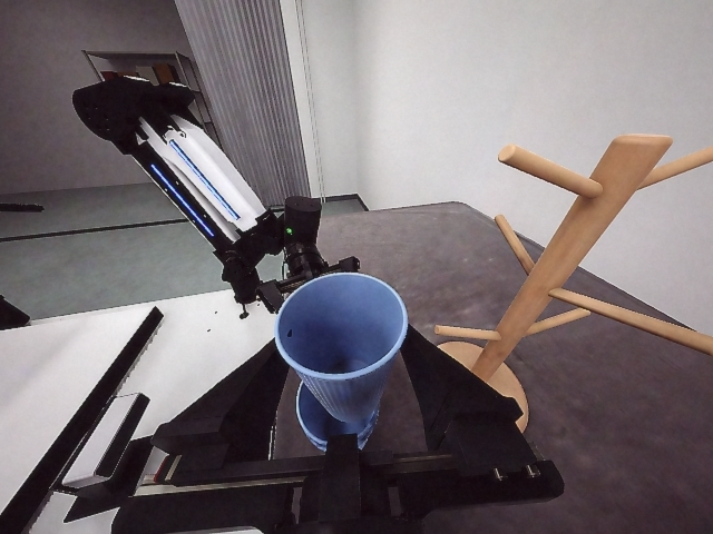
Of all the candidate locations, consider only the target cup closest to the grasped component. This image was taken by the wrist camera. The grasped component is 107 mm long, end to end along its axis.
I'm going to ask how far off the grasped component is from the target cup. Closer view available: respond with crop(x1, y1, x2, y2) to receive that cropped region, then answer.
crop(230, 284, 480, 534)
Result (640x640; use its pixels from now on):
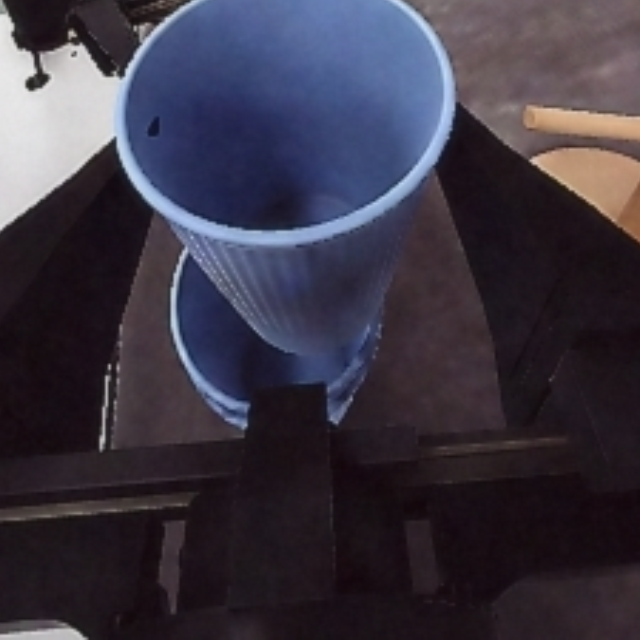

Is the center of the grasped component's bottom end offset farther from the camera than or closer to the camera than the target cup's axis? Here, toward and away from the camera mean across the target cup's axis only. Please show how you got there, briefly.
Lower end at (311, 265), target cup at (278, 278)
Gap along the axis ≈ 14.6 mm
Pushed straight in, it lands at (313, 282)
Its miss has a component of 11.7 px closer to the camera
Scale that way ≈ 2.78 px/mm
Offset = 11.7 / 2.78 = 4.2 mm
Answer: Closer

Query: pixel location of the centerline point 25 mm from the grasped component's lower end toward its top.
(307, 233)

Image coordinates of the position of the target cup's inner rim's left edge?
(176, 301)

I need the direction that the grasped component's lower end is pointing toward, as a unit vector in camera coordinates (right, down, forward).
[0.05, 0.80, 0.60]

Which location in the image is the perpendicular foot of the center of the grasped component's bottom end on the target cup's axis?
(275, 261)
